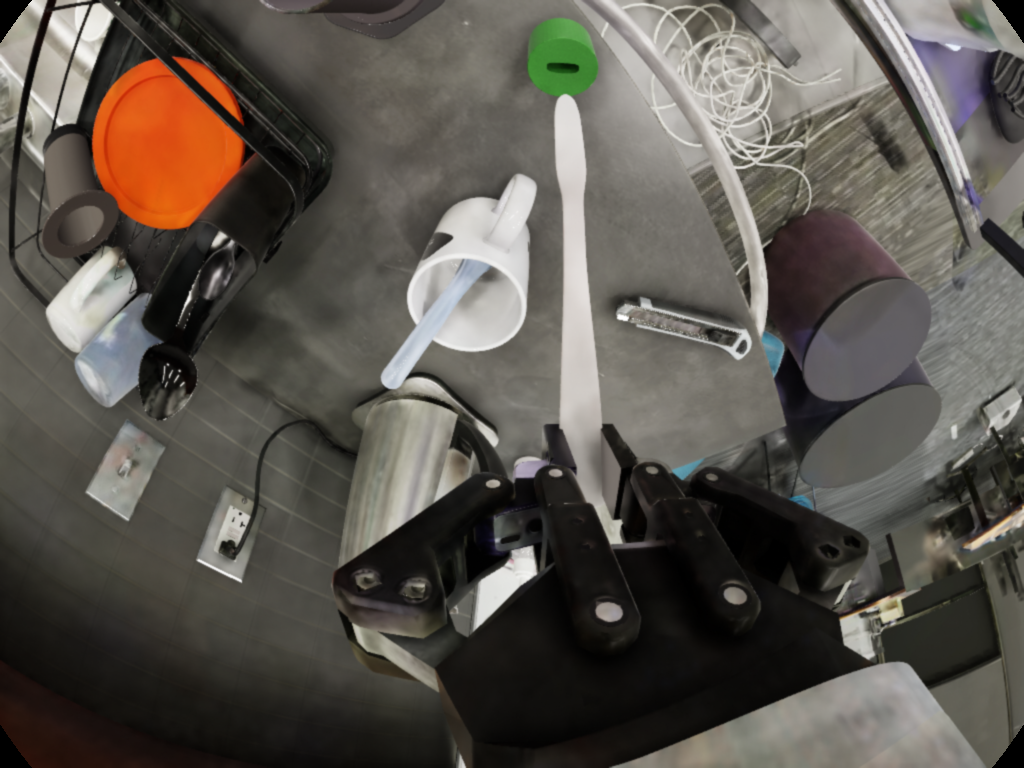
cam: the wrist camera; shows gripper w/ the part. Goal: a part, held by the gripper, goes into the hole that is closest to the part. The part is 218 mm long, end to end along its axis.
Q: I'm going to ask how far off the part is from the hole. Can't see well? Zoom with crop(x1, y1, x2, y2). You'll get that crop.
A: crop(510, 30, 640, 160)
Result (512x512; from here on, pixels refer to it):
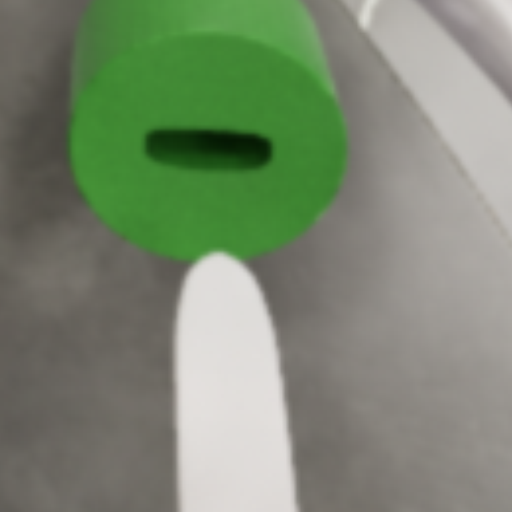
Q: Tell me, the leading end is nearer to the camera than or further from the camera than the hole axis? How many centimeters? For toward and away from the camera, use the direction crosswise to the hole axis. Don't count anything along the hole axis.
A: further, 0.4 cm
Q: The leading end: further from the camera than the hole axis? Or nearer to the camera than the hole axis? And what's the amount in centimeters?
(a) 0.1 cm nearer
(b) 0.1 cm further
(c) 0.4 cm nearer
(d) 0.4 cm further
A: d
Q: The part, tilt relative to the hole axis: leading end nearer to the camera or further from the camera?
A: nearer
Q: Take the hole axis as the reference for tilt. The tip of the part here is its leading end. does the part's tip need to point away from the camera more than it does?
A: yes
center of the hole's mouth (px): (208, 150)
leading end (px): (218, 257)
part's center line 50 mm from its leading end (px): (238, 482)
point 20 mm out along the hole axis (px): (213, 199)
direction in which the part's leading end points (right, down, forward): [0.02, -0.97, 0.24]
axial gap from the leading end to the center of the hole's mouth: 3.2 cm
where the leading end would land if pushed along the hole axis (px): (210, 173)
